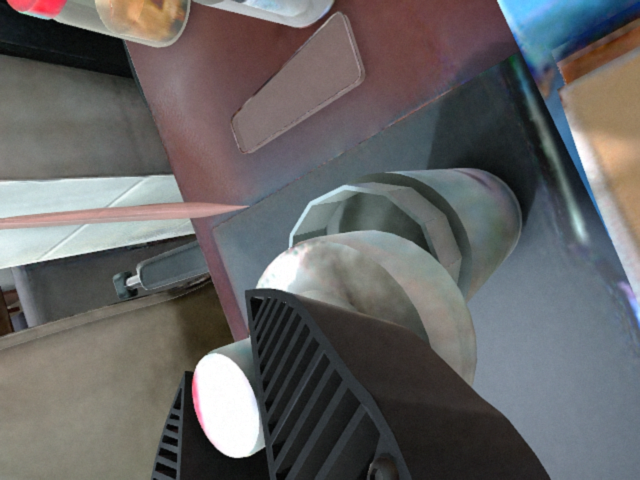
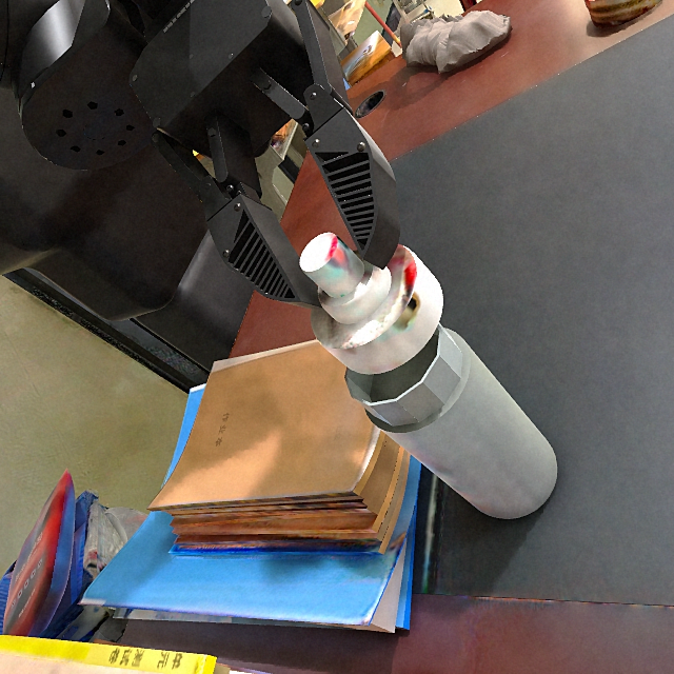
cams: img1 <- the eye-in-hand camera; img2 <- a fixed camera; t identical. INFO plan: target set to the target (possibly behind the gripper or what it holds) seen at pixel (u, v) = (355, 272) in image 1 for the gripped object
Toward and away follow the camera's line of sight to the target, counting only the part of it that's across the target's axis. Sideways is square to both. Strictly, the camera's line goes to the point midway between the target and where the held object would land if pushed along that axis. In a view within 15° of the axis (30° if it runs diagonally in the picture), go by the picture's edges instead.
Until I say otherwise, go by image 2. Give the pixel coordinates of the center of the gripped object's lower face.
[385, 317]

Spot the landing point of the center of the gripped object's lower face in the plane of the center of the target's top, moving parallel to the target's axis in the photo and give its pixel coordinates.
[392, 325]

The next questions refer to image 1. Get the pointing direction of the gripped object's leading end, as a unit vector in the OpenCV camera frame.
[0.62, -0.07, 0.78]

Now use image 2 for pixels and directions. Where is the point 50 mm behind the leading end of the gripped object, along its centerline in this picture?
[325, 258]

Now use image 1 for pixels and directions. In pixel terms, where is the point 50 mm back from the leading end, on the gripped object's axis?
[242, 395]

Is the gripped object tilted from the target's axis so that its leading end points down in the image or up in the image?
Down

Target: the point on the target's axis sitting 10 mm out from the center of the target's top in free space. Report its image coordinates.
[339, 280]

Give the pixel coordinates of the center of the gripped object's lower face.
[371, 333]

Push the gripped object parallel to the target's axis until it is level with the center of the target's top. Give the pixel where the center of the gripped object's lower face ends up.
[381, 325]

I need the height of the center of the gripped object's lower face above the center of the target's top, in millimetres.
7 mm

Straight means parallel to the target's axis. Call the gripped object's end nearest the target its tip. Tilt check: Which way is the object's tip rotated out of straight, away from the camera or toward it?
The tip is rotated 1.6° toward the camera.

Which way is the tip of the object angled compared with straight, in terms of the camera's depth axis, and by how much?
Toward the camera, 1.6°

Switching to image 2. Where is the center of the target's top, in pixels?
[391, 354]

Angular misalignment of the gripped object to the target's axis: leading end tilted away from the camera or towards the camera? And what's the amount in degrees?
Away, 6.7 deg

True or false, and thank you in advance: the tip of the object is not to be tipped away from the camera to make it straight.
True

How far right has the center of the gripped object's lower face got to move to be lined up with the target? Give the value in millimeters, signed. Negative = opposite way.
-11

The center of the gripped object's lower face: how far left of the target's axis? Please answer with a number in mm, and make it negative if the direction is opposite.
-11
